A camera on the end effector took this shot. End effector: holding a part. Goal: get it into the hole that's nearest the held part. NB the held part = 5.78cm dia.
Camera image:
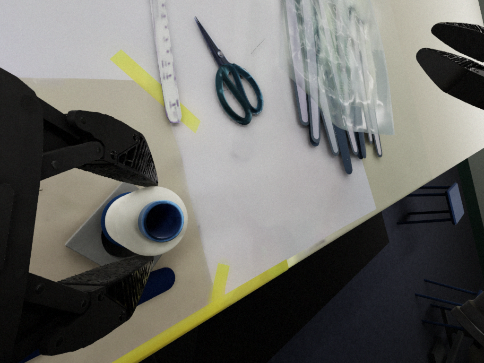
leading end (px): [132, 219]
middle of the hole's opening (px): [132, 232]
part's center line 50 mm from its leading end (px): [143, 219]
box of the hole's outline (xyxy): [101, 205, 160, 261]
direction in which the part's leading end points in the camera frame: [-0.56, 0.12, 0.82]
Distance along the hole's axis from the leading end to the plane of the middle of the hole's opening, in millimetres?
Unclear from nearly end-on: roughly 0 to 17 mm. A look from the side would help.
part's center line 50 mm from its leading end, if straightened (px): [144, 219]
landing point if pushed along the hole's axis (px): [131, 219]
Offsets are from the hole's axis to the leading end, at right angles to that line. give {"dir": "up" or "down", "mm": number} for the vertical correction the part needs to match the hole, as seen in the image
{"dir": "down", "mm": 14.5}
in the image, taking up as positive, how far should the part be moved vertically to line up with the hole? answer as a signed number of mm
-14.5 mm
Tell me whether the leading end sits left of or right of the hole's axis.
left
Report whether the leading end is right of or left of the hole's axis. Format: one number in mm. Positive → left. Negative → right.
2.6
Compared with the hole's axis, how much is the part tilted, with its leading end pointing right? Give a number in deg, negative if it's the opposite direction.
1
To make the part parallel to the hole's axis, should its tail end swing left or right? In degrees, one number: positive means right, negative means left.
1
